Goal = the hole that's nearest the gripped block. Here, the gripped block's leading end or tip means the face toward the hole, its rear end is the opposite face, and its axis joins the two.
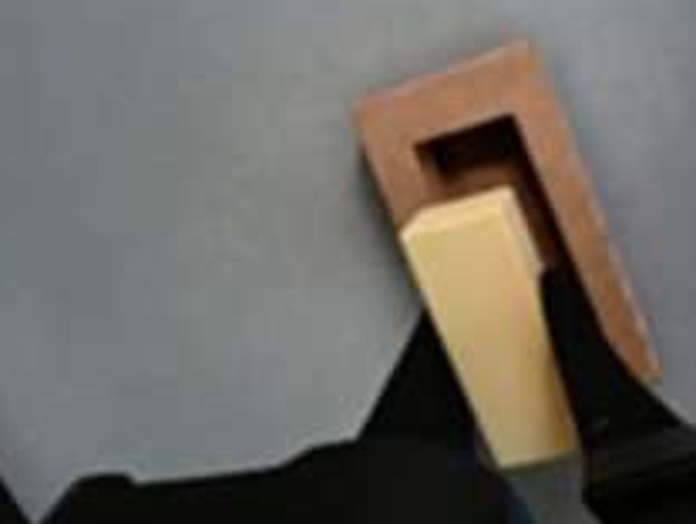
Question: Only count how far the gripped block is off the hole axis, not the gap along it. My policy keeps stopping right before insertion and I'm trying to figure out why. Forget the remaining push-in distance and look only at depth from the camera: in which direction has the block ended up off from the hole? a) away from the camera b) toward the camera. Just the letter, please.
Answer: a

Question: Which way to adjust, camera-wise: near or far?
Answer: Near.

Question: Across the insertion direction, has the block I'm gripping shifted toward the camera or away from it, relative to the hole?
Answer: It has shifted away from the camera.

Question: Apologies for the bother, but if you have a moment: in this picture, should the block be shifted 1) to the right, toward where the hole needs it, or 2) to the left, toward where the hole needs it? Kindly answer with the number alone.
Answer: 2

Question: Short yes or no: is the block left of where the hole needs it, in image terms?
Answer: No
